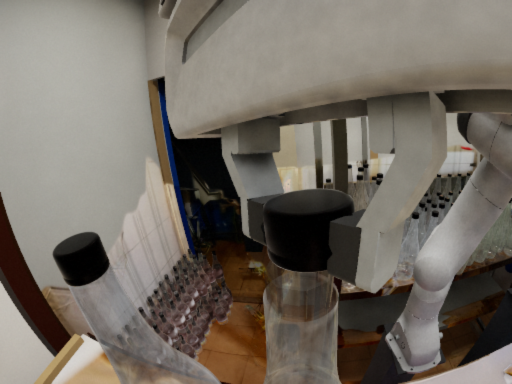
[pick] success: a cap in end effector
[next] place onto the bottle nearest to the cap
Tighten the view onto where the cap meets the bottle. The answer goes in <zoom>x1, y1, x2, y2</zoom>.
<zoom>230, 170, 400, 340</zoom>
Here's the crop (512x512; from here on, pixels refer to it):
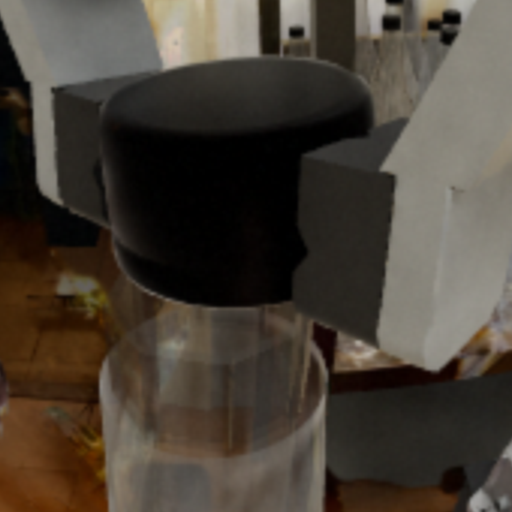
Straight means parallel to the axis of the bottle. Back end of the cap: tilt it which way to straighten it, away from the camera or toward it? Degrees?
Toward the camera, 4°
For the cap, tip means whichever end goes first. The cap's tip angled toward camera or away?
toward
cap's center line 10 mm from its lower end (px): (239, 155)
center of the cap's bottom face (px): (244, 235)
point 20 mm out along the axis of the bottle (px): (205, 130)
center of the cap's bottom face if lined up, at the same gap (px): (210, 260)
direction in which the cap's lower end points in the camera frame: [0.14, 0.96, 0.24]
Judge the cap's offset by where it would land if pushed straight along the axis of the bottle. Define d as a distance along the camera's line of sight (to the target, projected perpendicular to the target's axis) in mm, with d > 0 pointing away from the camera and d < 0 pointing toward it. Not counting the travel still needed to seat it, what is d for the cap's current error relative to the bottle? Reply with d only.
5
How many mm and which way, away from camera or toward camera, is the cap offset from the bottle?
5 mm away from the camera.
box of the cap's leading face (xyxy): [115, 181, 374, 310]
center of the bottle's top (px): (211, 293)
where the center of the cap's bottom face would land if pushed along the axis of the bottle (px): (244, 267)
